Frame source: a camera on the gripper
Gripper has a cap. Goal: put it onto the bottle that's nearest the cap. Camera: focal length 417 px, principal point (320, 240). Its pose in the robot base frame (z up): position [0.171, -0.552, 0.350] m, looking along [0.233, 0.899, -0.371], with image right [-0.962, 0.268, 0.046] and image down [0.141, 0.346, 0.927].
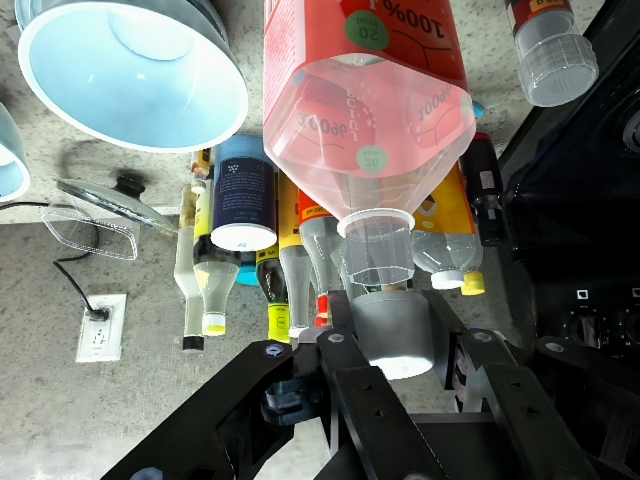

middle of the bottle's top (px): (381, 276)
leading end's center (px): (385, 308)
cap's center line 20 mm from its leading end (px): (392, 359)
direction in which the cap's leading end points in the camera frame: [-0.04, -0.83, 0.55]
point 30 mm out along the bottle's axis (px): (389, 353)
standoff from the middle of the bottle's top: 13 mm
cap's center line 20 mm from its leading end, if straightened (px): (390, 361)
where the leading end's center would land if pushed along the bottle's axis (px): (381, 276)
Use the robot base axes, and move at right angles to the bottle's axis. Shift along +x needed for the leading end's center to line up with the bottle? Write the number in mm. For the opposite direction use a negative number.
0
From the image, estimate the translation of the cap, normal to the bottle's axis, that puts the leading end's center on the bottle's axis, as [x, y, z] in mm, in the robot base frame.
[0.2, 0.2, 0.0]
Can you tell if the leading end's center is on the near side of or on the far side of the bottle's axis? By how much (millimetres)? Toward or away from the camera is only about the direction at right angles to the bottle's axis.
0 mm
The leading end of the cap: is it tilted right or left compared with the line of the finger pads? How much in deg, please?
left, 1°
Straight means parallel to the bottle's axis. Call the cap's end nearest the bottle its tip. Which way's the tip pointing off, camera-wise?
Away from the camera.
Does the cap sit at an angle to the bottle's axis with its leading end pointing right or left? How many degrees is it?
left, 1°
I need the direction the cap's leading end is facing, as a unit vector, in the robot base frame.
[0.05, 0.19, -0.98]
